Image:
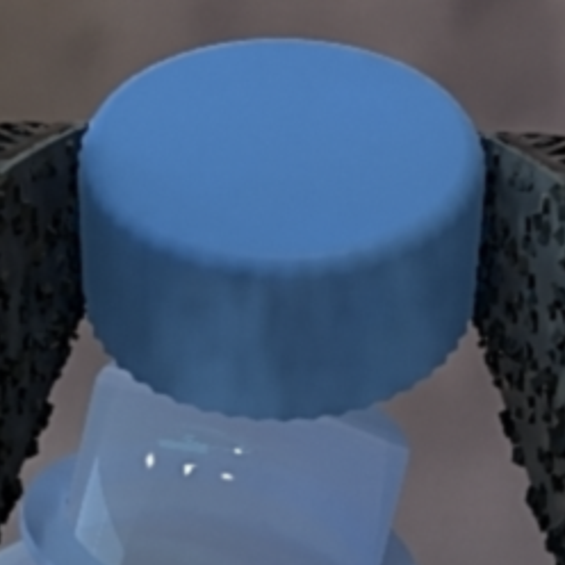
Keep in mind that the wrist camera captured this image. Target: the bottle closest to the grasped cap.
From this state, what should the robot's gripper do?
Tilt the grasped cap's tail end 9.9° right and 20.9° farther from the camera, pivoting on its lower end. Then push it straight on.
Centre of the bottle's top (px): (253, 414)
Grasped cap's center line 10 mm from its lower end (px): (282, 180)
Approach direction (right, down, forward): [-0.24, 0.96, 0.15]
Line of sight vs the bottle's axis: 67.5°
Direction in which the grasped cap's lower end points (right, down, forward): [-0.04, 0.87, 0.48]
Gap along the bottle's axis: 11 mm
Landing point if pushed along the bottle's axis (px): (249, 411)
